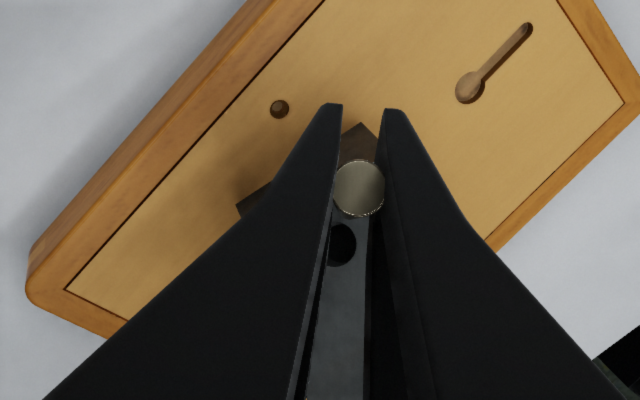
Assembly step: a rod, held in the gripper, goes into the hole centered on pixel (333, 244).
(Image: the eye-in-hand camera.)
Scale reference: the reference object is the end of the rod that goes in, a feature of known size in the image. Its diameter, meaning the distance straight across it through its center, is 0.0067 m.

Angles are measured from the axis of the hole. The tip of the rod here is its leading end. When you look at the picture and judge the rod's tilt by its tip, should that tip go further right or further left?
The tip should go further right.

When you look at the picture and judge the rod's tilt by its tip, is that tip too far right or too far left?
The tip is too far left.

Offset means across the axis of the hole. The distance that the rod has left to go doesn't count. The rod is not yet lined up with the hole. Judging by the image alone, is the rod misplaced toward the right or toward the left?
Toward the right

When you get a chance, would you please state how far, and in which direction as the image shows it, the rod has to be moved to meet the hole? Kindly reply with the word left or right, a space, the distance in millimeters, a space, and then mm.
left 3.4 mm

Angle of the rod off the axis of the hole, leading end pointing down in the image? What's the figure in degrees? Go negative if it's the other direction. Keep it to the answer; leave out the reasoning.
1

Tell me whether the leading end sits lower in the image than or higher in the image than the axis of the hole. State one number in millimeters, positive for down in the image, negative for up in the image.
-7.3
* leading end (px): (349, 206)
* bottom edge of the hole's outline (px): (333, 267)
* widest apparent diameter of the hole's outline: 46 px
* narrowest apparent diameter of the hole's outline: 45 px
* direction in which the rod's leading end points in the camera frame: [0.02, 0.07, 1.00]
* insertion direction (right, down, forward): [0.10, 0.06, 0.99]
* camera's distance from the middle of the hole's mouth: 12.8 cm

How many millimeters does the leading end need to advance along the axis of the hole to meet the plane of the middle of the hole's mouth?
Hard to tell when looking along the axis: about 0 to 8 mm. A look from the side would settle it.
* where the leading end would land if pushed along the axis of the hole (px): (350, 207)
